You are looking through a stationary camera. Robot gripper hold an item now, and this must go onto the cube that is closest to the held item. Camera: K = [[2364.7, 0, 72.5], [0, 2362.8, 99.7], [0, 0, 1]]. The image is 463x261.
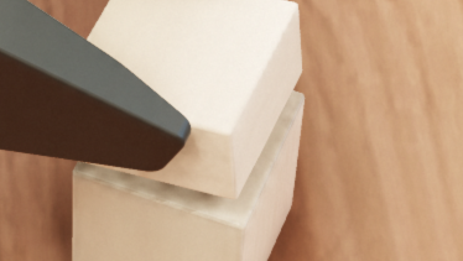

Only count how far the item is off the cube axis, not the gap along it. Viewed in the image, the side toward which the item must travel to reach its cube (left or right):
Right
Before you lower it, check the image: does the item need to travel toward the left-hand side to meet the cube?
No
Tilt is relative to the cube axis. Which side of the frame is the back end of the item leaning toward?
Left
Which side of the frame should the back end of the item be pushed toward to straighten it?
Right
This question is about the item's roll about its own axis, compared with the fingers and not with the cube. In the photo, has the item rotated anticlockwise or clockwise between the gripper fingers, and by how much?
It has rotated 2° clockwise between the fingers.
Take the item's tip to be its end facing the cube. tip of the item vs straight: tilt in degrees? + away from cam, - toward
-4°
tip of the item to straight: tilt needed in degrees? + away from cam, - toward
+4°
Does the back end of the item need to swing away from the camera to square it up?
No
